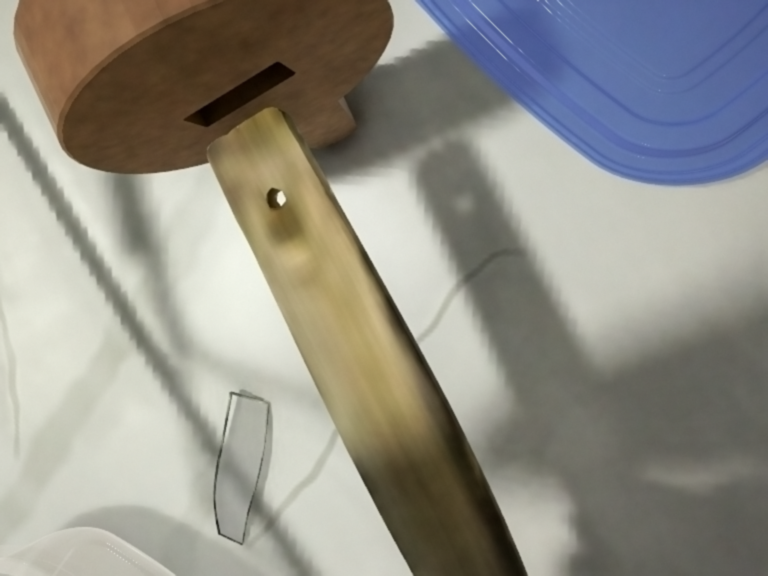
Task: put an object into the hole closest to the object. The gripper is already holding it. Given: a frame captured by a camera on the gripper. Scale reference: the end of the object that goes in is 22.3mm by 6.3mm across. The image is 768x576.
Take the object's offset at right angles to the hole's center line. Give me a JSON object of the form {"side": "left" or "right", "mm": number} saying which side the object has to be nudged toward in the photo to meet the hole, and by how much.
{"side": "right", "mm": 2.0}
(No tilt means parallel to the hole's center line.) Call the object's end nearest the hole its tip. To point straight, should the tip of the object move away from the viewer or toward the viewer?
away
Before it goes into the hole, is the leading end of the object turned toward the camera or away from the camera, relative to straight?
toward
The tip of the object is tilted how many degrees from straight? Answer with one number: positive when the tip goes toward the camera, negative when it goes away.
+2°
